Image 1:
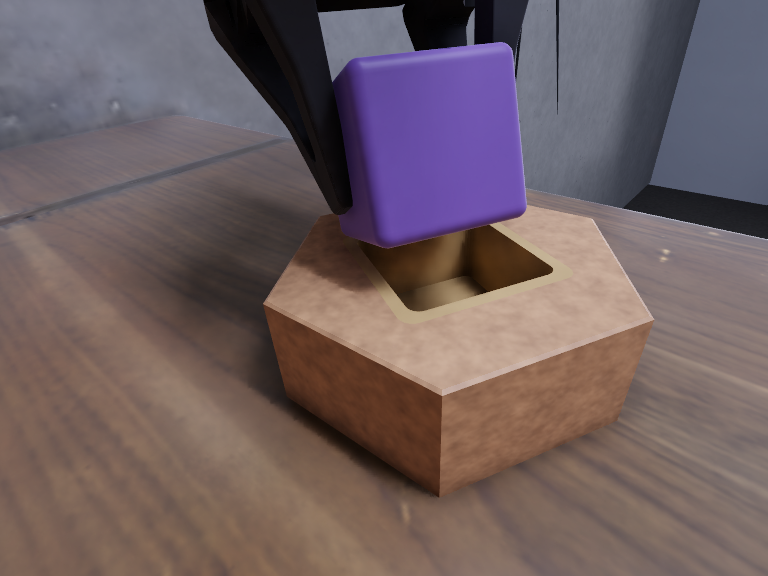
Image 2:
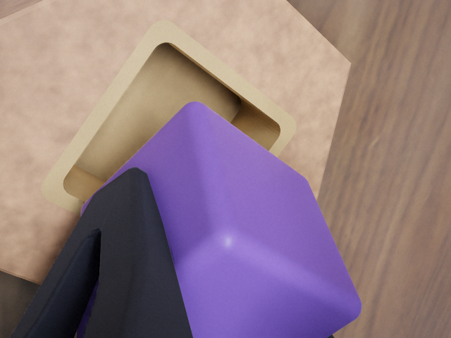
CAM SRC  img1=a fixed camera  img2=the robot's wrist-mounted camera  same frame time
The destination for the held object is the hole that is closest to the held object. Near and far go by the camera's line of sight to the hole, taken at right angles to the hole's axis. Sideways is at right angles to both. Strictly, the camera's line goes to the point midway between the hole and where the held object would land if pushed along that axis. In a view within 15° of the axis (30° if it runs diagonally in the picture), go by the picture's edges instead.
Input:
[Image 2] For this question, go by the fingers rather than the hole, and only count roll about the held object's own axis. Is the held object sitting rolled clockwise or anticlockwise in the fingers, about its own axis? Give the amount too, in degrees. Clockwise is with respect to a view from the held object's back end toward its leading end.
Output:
anticlockwise, 1°

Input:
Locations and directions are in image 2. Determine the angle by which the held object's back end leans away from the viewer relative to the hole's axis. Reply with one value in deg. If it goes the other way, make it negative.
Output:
+6

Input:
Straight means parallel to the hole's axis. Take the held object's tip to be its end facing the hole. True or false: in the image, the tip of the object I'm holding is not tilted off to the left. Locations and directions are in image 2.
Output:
True

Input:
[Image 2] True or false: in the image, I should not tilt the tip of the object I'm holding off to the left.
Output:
False

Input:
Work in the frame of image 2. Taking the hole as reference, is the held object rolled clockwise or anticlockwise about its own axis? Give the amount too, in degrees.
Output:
clockwise, 1°

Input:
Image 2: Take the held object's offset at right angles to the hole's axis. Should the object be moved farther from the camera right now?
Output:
No

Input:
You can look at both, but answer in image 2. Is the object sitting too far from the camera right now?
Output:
Yes
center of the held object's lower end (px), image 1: (426, 228)
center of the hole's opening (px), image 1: (447, 254)
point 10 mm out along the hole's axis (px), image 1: (448, 223)
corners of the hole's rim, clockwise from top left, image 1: (354, 240), (472, 213), (558, 271), (411, 314)
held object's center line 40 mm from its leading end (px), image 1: (403, 78)
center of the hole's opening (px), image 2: (179, 156)
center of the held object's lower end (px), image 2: (196, 190)
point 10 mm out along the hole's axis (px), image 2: (193, 172)
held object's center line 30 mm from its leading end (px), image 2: (216, 289)
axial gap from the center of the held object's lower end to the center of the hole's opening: 8.1 mm
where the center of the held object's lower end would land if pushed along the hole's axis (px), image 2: (185, 177)
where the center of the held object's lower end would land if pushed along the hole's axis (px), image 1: (426, 252)

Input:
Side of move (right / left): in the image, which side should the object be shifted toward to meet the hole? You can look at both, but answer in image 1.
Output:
Right

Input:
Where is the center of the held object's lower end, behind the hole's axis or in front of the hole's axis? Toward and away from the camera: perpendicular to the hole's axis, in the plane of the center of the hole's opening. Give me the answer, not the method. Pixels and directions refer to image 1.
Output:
behind

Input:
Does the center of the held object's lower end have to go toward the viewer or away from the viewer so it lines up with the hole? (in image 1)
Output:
toward
